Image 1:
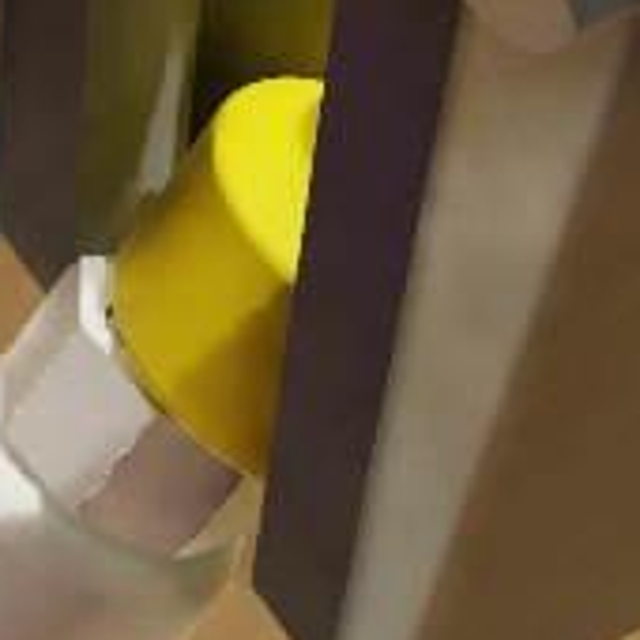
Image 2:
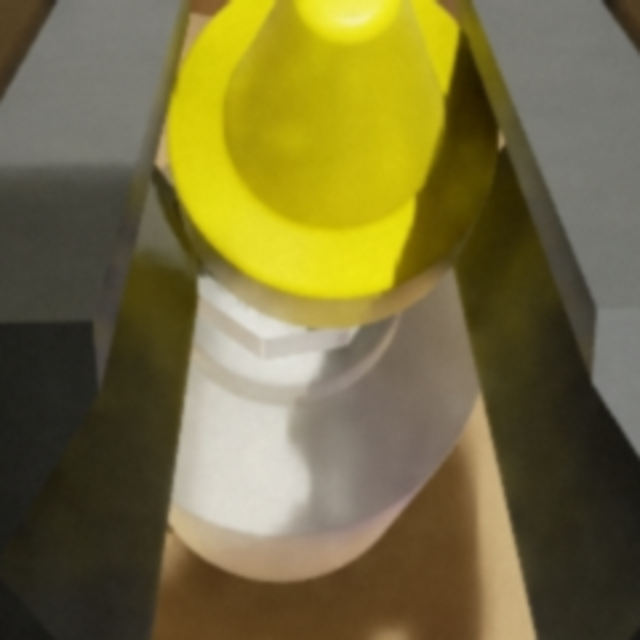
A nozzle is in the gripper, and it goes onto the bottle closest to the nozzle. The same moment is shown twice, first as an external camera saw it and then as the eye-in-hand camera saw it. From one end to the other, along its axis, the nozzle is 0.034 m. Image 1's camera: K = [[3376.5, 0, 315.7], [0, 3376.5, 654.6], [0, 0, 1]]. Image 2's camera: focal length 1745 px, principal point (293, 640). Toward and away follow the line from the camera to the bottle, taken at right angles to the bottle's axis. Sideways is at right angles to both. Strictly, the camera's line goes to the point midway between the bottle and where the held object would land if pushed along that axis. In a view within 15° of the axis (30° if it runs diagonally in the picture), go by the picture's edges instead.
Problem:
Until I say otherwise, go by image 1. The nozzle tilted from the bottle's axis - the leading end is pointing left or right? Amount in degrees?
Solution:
0.2 degrees right

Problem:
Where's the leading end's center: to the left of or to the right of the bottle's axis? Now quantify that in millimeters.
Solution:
3.7 mm right

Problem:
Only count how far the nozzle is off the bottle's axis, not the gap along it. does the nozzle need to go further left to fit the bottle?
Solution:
yes
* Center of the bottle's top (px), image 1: (204, 340)
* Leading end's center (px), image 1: (274, 370)
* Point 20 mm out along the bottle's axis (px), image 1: (419, 57)
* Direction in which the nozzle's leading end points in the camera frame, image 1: [-0.53, 0.62, 0.58]
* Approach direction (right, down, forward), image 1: [-0.53, 0.62, 0.58]
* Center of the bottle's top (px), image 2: (287, 224)
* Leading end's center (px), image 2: (328, 180)
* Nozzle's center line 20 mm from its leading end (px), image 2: (338, 81)
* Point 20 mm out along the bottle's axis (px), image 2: (289, 133)
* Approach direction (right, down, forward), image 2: [-0.01, 0.01, 1.00]
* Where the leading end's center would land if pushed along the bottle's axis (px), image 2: (328, 182)
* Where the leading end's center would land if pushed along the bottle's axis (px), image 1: (269, 376)
